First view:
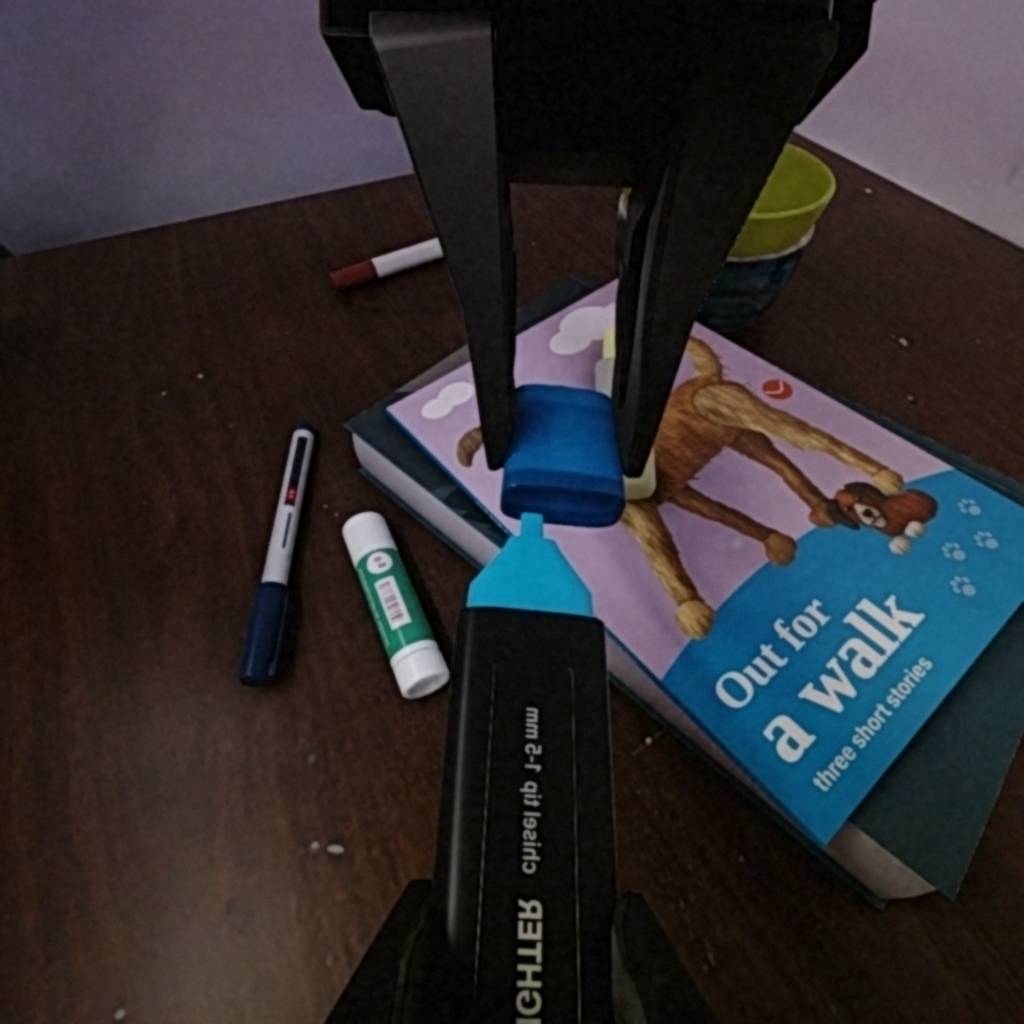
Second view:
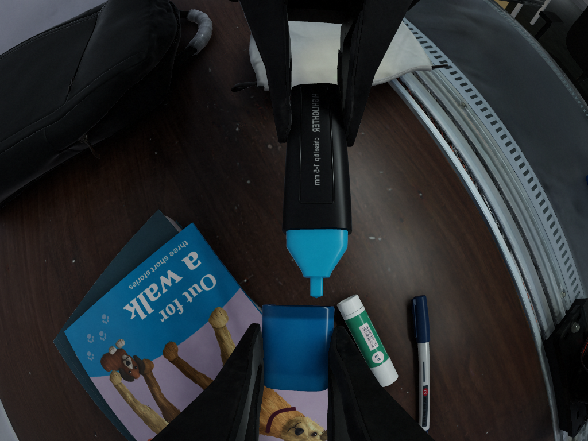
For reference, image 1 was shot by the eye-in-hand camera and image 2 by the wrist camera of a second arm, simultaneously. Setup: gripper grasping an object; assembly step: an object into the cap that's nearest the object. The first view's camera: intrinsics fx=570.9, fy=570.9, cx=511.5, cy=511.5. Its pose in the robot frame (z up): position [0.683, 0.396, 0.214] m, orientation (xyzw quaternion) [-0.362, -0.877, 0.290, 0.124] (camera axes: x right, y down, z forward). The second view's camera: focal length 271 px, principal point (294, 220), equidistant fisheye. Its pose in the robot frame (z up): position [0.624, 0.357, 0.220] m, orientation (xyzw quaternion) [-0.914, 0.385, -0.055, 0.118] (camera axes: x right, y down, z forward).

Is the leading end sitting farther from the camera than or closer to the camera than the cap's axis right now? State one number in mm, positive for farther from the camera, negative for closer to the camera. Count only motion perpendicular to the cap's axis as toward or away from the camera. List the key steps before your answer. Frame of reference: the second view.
The second view: leading end at (316, 298), cap at (298, 306)
The first view: leading end at (532, 513), cap at (562, 507)
Let g be the gap along the axis, d the offset away from the second view's camera, and s the offset to the right in the second view
s ≈ 6.6 mm
In the second view it looks 3.1 mm out along the axis: 1.0 g + 0.04 d = 3.1
In the first view it looks 1.2 mm out along the axis: 0.81 g + 0.59 d - 0.09 s = 1.2
Solving: g = 3.2 mm, d = -1.3 mm
=> -1.3
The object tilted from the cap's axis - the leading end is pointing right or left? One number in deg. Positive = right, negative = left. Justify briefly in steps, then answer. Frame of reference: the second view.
Leading end at (316, 298)
50 mm back along its center line: (317, 175)
If it were straight, that would be at (317, 174)
The difference has a component of 0.0 px left
At about 2.39 px/mm, that's 0.0 / 2.39 = 0.0 mm
Its back end leans asin(0.0 / 50) = 0° that way
=> 0
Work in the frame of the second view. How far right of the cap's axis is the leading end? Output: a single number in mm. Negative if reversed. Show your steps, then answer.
Leading end at (316, 298), cap at (298, 306)
Gap along the axis ≈ 3.1 mm
Pushed straight in, it lands at (316, 306)
Its miss has a component of 17.7 px right
Scale that way ≈ 2.67 px/mm
Offset = 17.7 / 2.67 = 6.6 mm
=> 6.6
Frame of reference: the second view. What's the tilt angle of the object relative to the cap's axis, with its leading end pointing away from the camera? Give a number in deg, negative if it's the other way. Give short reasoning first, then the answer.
Leading end at (316, 298)
50 mm back along its center line: (317, 175)
If it were straight, that would be at (317, 174)
The difference has a component of 0.5 px farther from the camera
At about 1.03 px/mm, that's 0.5 / 1.03 = 0.5 mm
Its back end leans asin(0.5 / 50) = 1° that way, so its leading end points closer to the camera
=> -1
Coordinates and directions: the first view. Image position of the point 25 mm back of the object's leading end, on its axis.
(529, 623)
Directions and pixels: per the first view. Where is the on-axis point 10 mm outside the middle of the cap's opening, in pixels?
(563, 546)
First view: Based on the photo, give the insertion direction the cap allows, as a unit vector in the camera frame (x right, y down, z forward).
[0.04, -0.81, 0.58]
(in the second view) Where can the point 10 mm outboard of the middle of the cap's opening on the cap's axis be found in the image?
(299, 280)
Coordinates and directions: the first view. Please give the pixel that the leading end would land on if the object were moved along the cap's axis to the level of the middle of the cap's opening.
(532, 501)
